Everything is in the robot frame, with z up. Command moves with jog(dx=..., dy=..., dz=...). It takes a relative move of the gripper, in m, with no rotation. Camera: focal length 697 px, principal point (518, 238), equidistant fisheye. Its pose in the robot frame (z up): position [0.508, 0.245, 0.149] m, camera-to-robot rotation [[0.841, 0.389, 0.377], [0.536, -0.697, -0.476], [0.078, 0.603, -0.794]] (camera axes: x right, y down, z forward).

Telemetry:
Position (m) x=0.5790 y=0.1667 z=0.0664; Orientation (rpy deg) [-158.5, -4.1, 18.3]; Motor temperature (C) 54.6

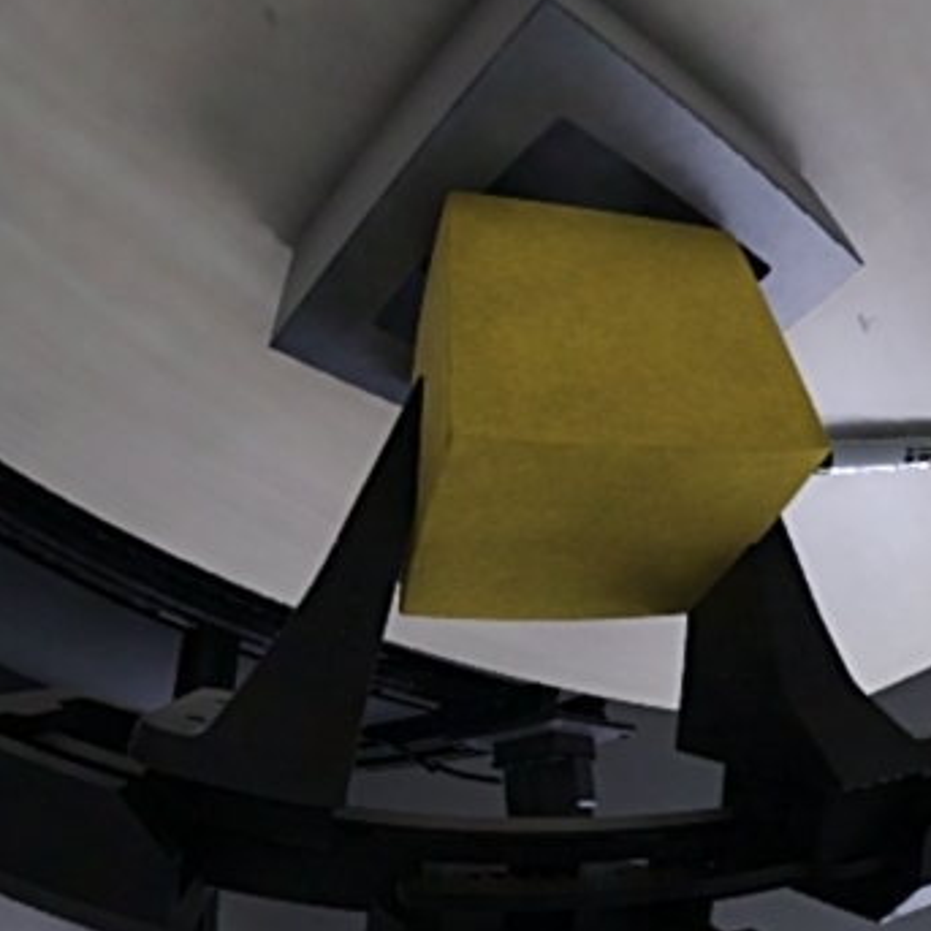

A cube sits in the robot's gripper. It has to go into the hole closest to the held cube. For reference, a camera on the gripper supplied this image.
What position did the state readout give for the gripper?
x=0.5790 y=0.1667 z=0.0664
